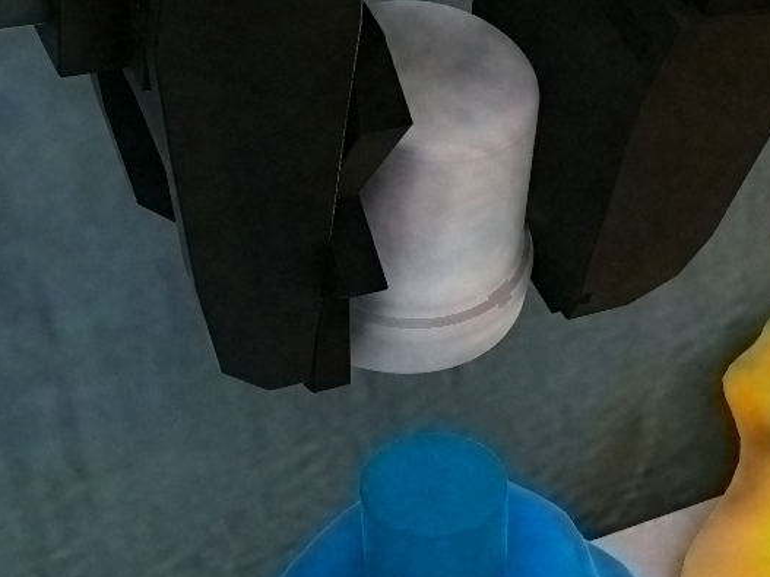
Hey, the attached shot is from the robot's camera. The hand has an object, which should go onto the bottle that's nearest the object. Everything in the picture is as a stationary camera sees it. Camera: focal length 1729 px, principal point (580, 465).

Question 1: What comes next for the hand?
Swing the object's top 9° left and 10° away from the camera, pivoting on its bottom. Move the object 0.32 cm right. Then guide it straight on.
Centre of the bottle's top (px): (433, 480)
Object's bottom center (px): (391, 271)
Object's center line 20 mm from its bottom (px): (420, 109)
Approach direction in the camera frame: [-0.04, 0.72, 0.70]
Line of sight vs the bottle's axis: 45°
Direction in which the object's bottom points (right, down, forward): [-0.21, 0.58, 0.78]
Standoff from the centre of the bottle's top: 2.80 cm
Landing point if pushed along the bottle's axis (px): (402, 486)
